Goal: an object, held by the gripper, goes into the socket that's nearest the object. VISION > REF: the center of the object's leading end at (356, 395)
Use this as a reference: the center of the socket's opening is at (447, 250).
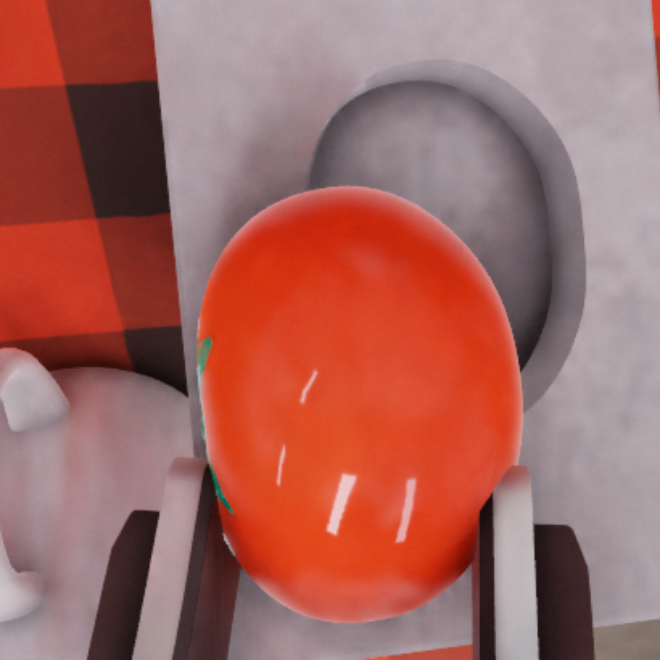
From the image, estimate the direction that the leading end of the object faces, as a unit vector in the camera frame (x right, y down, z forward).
[-0.07, -0.16, 0.98]
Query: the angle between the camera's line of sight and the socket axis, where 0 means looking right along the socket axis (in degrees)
12°
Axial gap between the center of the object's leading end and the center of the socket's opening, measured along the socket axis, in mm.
Hard to tell from nearly end-on: probably 10 to 26 mm. A look from the side would help.
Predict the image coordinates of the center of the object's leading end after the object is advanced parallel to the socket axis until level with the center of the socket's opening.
(345, 381)
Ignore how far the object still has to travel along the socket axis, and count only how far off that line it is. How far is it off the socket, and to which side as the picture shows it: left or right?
17 mm to the left
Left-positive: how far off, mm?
17 mm
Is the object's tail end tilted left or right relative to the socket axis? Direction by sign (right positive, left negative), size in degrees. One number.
-2
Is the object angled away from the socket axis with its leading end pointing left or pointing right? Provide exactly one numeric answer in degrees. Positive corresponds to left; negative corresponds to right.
-2
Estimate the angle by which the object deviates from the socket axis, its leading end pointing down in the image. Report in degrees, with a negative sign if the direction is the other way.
-9
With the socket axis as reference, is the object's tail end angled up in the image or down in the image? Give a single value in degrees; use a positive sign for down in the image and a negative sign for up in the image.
9
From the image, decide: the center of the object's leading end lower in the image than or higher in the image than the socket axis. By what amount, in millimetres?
lower, 21 mm
